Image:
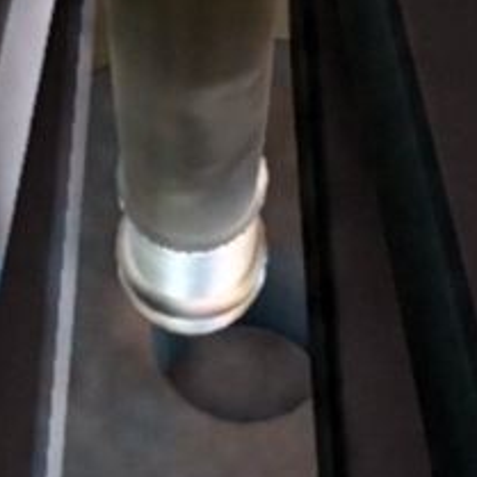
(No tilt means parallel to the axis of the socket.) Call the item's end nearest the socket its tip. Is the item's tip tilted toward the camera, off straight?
No.

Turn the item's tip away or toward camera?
toward

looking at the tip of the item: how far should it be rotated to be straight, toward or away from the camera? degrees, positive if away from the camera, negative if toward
-6°

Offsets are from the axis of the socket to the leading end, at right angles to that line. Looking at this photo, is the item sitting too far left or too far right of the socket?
It's sitting too far left.

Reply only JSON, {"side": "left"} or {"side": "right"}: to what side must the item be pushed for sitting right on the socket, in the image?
{"side": "right"}

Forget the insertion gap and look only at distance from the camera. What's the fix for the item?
Move it toward the camera.
